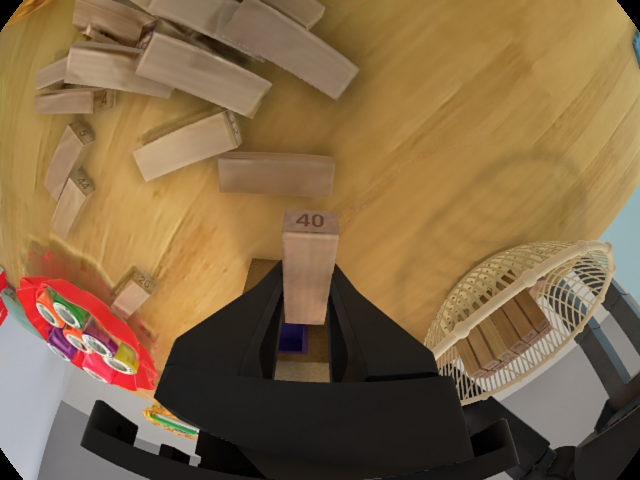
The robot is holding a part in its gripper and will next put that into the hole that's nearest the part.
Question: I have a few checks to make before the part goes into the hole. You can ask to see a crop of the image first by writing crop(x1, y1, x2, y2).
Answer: crop(160, 200, 380, 420)
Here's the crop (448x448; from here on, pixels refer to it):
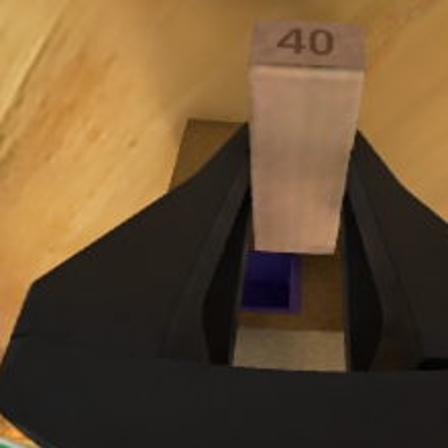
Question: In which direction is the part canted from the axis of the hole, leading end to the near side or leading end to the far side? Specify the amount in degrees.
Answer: 8° to the far side
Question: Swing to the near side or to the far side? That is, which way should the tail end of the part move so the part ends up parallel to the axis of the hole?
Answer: Far side
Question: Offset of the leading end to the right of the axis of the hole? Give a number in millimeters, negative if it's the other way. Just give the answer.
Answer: +13
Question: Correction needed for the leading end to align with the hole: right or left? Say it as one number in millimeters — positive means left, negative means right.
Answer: +13
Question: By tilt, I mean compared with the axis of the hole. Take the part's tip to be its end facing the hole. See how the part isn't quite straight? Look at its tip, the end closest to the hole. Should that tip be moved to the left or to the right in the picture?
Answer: Left
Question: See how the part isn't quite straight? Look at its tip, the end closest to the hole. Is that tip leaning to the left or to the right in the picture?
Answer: Right
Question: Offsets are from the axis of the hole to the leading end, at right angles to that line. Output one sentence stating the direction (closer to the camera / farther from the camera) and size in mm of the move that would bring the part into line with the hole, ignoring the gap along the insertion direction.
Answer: Move it 12 mm closer to the camera.
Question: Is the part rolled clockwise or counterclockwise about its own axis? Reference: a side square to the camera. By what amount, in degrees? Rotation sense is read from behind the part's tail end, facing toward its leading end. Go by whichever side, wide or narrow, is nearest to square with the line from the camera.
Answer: 1° counterclockwise
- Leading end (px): [295, 232]
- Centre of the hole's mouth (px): [245, 278]
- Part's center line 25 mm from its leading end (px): [298, 177]
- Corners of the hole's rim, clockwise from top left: [202, 249], [293, 256], [292, 309], [193, 301]
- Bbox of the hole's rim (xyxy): [193, 249, 293, 309]
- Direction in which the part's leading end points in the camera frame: [-0.08, 0.75, 0.66]
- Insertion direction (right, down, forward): [-0.11, 0.82, 0.55]
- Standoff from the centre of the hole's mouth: 7 mm
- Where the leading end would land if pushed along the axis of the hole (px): [293, 246]
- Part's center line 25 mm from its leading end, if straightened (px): [302, 167]
